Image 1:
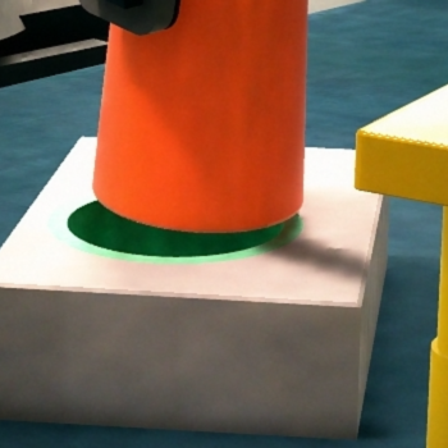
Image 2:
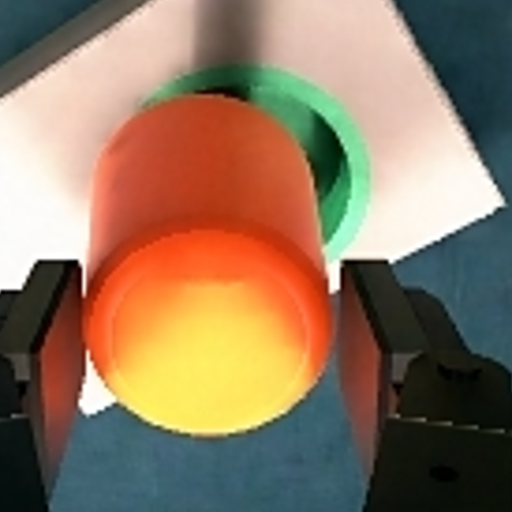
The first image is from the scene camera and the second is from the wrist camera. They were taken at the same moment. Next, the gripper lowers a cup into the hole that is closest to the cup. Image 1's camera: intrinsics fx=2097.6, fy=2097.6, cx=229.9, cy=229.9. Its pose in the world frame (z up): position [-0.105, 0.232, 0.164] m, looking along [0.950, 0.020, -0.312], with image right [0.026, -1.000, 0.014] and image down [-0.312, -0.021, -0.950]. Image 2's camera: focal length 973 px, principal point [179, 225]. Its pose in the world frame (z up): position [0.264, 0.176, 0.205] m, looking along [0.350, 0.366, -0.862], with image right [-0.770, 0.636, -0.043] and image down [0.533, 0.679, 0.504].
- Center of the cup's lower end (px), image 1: [197, 193]
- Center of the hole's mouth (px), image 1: [175, 221]
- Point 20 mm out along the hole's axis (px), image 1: [176, 131]
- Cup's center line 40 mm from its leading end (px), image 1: [210, 15]
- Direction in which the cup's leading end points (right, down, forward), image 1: [-0.07, 0.93, 0.37]
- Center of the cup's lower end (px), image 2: [202, 200]
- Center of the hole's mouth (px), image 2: [239, 189]
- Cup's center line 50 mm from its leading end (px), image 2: [199, 329]
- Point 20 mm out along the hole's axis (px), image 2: [240, 238]
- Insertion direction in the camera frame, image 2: [0.04, -0.50, 0.86]
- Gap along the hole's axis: 4.6 mm
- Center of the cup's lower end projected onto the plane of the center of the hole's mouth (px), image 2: [203, 190]
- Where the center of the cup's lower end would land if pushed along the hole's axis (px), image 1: [197, 213]
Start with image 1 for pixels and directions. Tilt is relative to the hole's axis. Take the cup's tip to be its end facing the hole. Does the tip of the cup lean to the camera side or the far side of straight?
It leans to the far side, by 4°.
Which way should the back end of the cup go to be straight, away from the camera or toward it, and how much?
Away from the camera, 4 degrees.
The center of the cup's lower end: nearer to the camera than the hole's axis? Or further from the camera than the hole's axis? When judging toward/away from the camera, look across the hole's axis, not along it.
Further
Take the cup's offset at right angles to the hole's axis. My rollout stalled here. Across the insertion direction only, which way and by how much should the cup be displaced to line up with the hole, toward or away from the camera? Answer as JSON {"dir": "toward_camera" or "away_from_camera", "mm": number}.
{"dir": "toward_camera", "mm": 5.9}
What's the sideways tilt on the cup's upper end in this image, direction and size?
Right, 3°
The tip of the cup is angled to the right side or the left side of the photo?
It is angled to the left side.
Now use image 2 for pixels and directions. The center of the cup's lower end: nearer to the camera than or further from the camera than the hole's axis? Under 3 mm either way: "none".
none
